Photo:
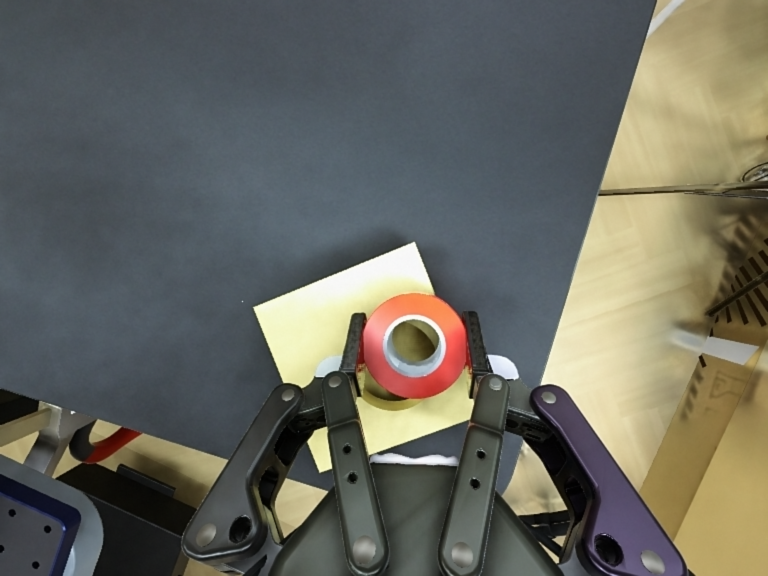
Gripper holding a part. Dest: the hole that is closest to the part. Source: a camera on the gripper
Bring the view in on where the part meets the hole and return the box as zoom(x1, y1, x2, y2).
zoom(250, 180, 540, 470)
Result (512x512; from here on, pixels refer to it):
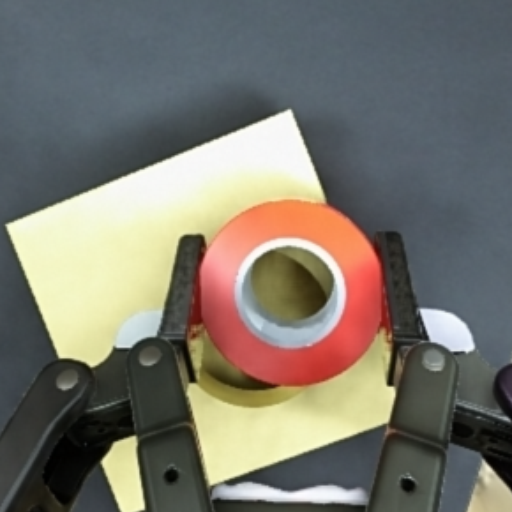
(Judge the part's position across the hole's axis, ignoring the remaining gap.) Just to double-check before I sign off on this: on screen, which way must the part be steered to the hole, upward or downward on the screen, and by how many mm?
Downward, 16.9 mm
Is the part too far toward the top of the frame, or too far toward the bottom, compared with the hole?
Too far toward the top
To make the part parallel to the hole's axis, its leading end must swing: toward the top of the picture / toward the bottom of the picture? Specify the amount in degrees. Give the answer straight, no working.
Up, 1.3°
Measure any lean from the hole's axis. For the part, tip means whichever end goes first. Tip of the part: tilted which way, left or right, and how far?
3.6° to the right
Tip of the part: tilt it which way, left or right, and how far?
3.6° to the left
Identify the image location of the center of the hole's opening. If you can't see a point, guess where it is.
(251, 327)
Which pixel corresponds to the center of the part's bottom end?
(292, 278)
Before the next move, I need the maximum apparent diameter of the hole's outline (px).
163 px
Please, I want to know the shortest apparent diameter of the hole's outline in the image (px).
159 px
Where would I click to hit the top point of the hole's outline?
(251, 247)
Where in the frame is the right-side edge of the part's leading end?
(375, 280)
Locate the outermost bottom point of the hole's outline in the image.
(251, 407)
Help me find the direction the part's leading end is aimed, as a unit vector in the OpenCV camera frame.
[0.13, -0.01, 0.99]
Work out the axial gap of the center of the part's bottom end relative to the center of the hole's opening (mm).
3.4 mm
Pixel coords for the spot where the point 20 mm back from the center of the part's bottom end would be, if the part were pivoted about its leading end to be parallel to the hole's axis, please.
(294, 292)
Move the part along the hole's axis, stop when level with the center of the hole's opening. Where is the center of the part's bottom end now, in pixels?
(291, 276)
